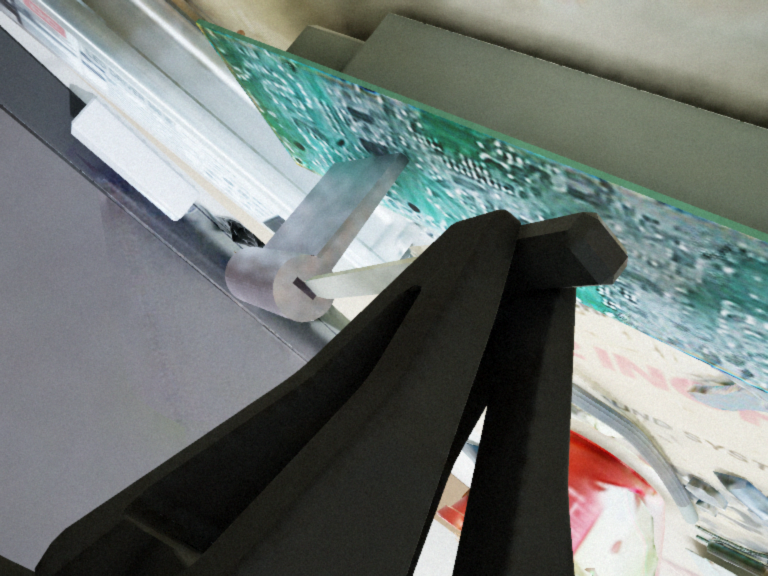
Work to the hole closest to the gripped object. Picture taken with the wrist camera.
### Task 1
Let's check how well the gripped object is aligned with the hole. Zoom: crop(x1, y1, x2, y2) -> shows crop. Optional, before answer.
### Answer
crop(280, 230, 380, 330)
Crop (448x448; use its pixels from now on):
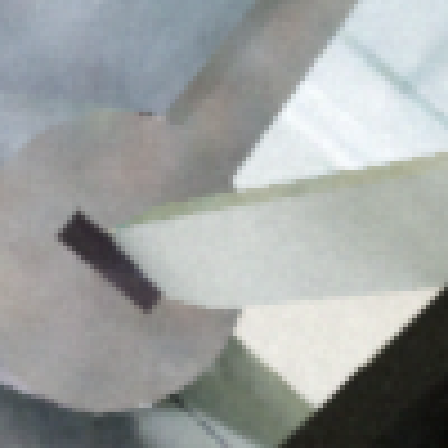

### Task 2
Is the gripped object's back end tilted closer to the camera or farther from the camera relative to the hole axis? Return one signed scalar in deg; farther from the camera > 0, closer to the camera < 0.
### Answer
-3.7

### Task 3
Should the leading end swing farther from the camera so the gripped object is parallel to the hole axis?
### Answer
No

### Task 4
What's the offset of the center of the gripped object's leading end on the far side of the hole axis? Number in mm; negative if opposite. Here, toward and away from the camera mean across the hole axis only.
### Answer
0

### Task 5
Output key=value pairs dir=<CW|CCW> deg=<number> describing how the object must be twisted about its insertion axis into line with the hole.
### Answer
dir=CCW deg=7.2

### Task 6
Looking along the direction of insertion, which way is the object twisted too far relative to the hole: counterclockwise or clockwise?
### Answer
clockwise

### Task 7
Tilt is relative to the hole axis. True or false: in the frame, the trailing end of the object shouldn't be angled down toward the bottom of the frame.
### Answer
False
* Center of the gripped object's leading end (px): [139, 264]
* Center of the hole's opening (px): [113, 262]
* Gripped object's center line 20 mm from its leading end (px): [262, 247]
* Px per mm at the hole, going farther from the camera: 16.3
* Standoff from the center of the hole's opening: 3 mm
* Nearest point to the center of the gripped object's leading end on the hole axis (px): [131, 267]
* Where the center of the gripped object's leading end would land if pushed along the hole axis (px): [120, 259]
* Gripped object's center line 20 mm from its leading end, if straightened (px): [273, 299]
